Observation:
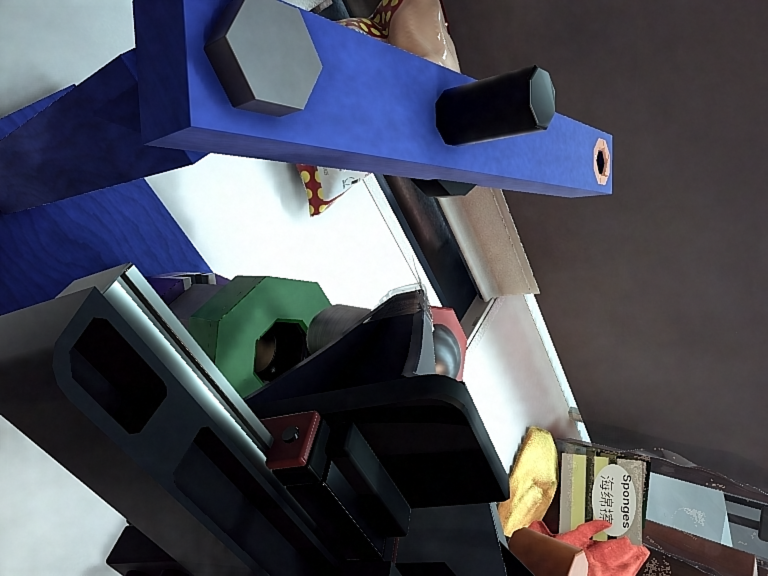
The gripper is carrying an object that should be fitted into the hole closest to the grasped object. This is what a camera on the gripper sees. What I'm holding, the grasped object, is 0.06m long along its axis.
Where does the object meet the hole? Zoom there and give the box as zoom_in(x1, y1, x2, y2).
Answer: zoom_in(170, 190, 530, 550)
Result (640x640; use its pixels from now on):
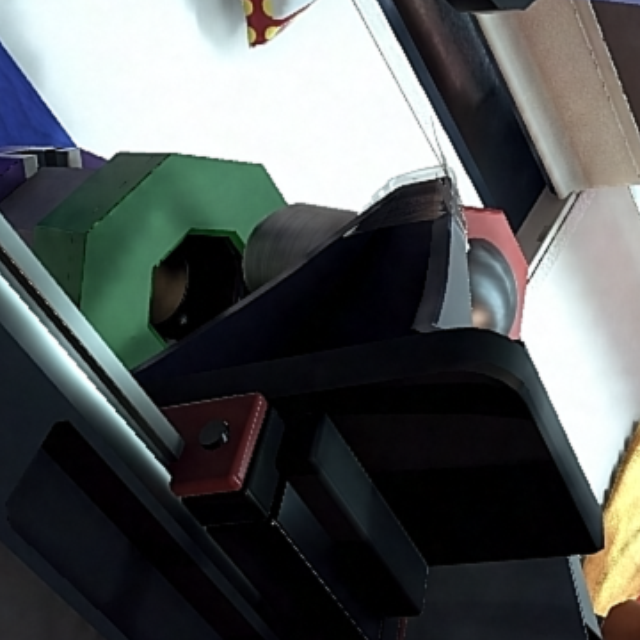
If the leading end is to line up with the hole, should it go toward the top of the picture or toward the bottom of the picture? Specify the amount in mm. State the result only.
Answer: Down, 11 mm
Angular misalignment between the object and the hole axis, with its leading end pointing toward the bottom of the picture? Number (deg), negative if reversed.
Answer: -3.4
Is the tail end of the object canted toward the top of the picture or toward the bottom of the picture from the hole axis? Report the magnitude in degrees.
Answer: Down, 3.4°
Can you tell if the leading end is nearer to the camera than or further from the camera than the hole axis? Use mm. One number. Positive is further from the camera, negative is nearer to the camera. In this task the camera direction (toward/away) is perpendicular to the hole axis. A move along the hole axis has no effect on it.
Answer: 4
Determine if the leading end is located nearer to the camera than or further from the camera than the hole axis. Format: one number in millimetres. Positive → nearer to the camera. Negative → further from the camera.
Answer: -4
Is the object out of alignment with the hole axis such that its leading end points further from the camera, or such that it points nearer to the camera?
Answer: Further
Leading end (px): (282, 258)
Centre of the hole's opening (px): (206, 295)
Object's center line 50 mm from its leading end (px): (456, 300)
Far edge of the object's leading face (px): (319, 265)
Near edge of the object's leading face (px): (241, 249)
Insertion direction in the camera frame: [-0.74, -0.03, 0.67]
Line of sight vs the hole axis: 37.8°
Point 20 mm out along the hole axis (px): (264, 307)
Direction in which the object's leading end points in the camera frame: [-0.69, -0.08, 0.72]
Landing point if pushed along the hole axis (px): (228, 250)
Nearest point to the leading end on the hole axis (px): (259, 306)
